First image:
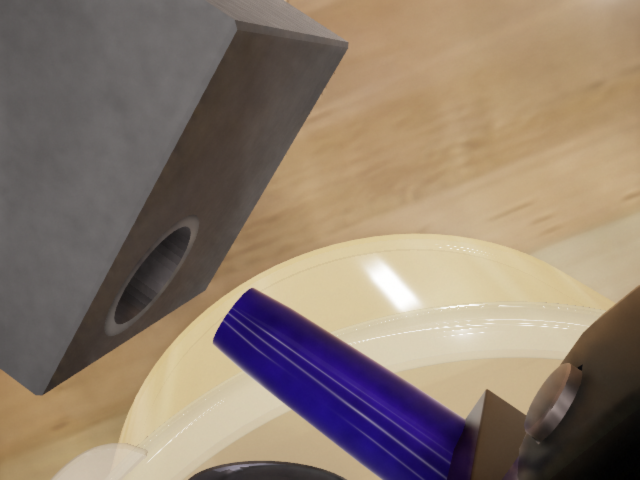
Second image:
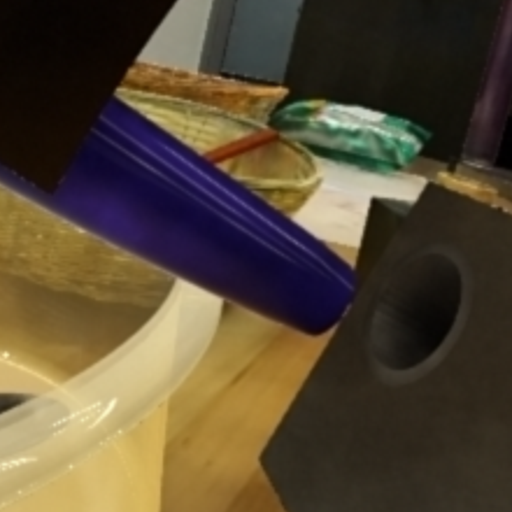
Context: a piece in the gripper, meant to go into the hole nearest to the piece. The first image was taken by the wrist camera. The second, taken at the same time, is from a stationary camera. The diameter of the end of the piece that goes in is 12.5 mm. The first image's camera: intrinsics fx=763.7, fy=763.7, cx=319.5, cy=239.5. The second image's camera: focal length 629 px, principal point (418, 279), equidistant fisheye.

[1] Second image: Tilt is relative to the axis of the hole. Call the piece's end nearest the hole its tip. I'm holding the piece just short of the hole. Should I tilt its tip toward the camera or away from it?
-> Toward the camera.
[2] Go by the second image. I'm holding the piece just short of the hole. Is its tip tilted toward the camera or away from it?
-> Away from the camera.
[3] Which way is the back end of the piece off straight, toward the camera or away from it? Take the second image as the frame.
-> Toward the camera, by 2°.
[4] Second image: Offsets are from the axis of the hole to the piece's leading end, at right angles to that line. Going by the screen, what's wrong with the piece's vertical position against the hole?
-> It's low
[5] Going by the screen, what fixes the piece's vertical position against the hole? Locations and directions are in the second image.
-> Bring it higher
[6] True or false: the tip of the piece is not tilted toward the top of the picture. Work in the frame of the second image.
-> True
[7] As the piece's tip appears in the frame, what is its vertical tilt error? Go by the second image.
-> Tip tilted down
